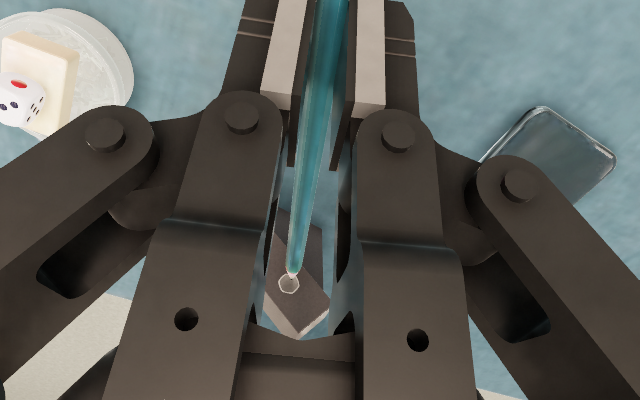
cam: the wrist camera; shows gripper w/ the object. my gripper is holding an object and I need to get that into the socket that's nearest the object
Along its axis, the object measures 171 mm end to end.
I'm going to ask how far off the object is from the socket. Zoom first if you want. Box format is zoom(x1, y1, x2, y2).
zoom(230, 220, 330, 320)
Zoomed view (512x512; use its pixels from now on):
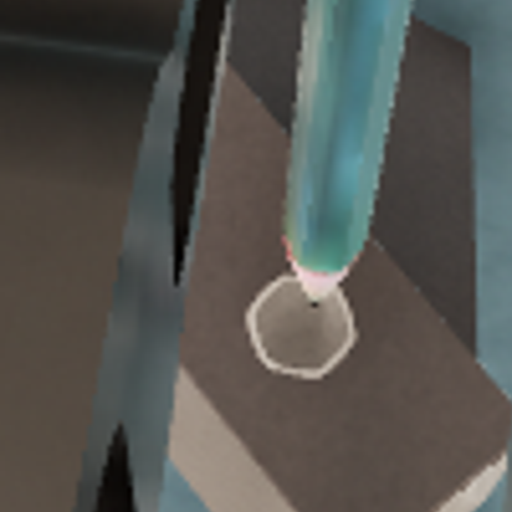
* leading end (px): (314,304)
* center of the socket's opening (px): (301,325)
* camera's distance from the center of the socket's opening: 21.3 cm
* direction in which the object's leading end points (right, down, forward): [-0.11, 0.53, 0.84]
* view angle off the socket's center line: 20 degrees
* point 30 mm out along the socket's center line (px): (340,210)
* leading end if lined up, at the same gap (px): (308,305)
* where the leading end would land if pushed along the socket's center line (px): (307,324)
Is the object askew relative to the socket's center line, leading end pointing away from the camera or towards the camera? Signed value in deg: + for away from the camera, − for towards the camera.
-1
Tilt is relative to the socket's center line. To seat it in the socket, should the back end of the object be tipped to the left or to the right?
right
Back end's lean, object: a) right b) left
b
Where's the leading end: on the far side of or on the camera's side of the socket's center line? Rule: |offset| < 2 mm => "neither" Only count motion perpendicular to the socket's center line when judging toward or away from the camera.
neither
